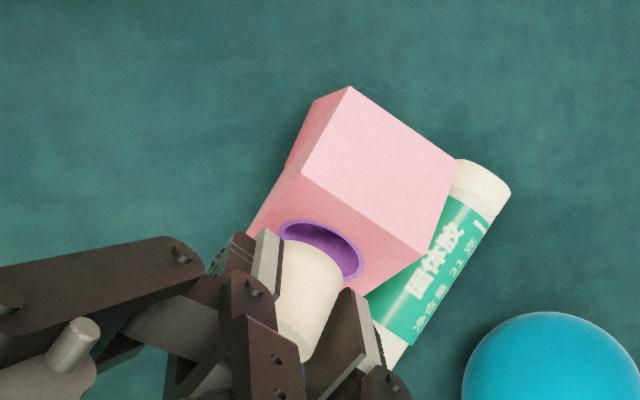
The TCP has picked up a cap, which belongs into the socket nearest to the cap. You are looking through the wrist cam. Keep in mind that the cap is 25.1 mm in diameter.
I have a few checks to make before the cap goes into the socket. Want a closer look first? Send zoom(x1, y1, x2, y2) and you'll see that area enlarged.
zoom(210, 160, 410, 360)
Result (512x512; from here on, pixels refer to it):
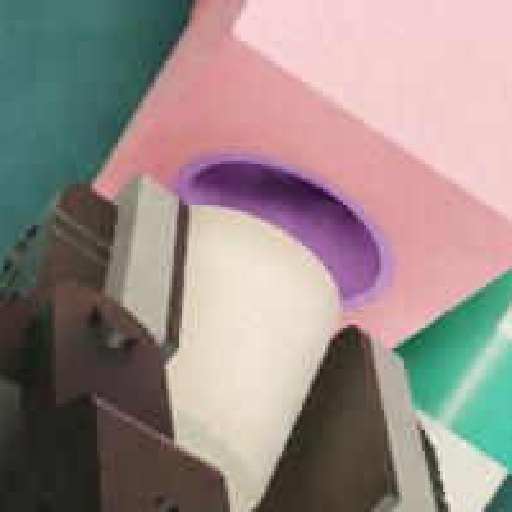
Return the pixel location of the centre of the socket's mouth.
x=281, y=233
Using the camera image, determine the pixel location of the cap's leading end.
x=241, y=277
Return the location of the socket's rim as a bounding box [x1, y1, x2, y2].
[184, 161, 381, 301]
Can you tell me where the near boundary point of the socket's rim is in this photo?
x=308, y=180
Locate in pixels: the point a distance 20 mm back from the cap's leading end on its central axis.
x=174, y=413
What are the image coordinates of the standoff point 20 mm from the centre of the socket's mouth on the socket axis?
x=215, y=367
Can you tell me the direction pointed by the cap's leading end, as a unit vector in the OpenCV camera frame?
[0.36, -0.69, 0.63]
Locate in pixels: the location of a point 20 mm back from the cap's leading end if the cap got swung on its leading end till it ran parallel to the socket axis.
x=171, y=416
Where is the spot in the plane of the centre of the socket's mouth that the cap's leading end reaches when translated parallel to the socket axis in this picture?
x=267, y=226
